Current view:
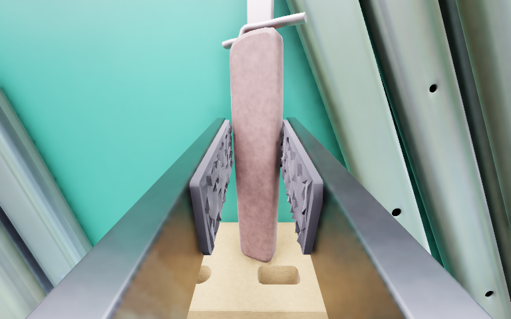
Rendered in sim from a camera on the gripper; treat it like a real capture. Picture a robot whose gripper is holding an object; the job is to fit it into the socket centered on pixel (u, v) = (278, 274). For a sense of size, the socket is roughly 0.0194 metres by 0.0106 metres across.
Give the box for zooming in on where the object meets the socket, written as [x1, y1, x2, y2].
[170, 129, 360, 319]
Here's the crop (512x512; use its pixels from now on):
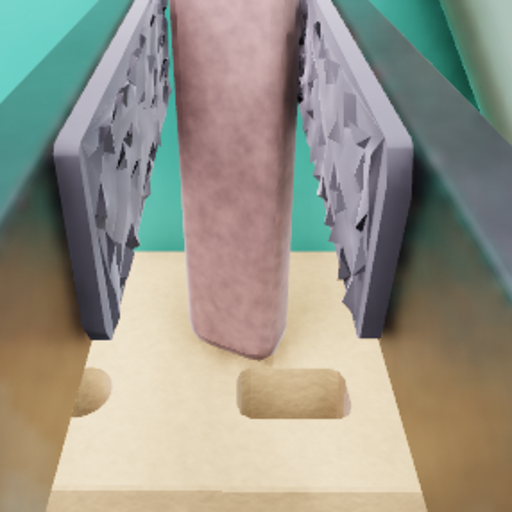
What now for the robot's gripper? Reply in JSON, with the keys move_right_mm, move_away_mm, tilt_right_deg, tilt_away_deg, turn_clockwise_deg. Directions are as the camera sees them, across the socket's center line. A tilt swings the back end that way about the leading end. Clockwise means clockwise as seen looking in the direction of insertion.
{"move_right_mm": 10.1, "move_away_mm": -11.4, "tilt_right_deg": 0, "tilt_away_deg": 0, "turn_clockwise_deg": -25}
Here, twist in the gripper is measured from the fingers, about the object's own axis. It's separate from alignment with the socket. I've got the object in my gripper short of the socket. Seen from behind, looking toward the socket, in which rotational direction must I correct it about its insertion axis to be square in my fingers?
Counter-clockwise
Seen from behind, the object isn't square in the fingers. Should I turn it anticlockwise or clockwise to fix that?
anticlockwise
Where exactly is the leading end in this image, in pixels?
(238, 340)
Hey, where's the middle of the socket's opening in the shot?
(292, 392)
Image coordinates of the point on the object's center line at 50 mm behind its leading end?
(237, 96)
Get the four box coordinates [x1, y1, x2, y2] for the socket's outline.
[236, 368, 350, 419]
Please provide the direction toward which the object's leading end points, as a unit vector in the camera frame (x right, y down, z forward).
[0.01, 0.97, 0.25]
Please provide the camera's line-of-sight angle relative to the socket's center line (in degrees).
45°
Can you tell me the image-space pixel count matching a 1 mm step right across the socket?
5.8
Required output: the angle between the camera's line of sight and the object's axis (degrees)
49°
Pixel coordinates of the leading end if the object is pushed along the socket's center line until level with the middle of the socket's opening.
(238, 341)
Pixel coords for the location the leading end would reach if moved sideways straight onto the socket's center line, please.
(292, 390)
